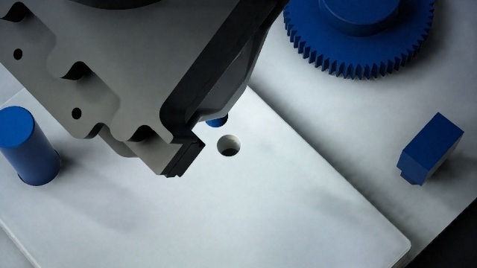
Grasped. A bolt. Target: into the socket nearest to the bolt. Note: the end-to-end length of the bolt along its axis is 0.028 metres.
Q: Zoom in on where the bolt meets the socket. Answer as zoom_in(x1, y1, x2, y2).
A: zoom_in(160, 100, 280, 220)
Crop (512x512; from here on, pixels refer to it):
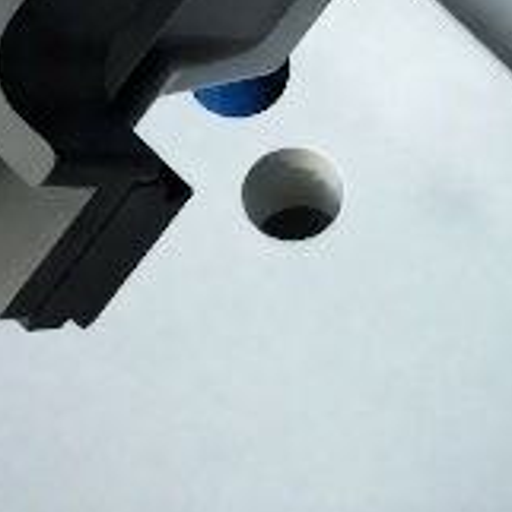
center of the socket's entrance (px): (293, 193)
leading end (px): (238, 72)
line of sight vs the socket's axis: 23 degrees
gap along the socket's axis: 33.9 mm
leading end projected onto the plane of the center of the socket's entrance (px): (261, 229)

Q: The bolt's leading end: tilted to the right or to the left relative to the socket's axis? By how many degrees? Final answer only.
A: 1 degree left

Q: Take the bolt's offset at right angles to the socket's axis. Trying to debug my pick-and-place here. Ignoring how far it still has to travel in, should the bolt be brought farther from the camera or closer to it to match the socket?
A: Farther

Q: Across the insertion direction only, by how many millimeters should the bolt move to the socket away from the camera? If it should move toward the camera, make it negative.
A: +3.1 mm

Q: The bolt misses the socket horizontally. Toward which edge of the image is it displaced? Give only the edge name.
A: left

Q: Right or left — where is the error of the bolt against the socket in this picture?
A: Left
